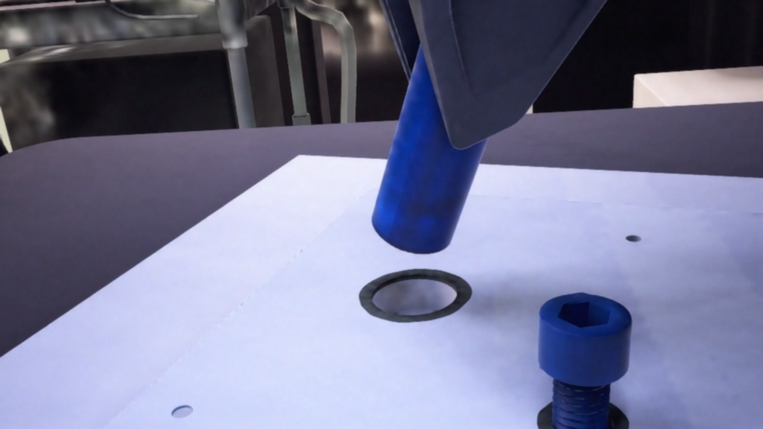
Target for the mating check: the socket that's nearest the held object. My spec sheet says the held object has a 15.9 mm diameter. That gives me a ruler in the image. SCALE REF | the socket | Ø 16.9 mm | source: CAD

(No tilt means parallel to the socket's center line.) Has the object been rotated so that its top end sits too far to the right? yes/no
yes

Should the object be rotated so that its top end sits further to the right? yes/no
no

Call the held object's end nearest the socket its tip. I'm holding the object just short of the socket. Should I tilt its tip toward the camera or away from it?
Toward the camera.

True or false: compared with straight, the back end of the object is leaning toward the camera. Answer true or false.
true
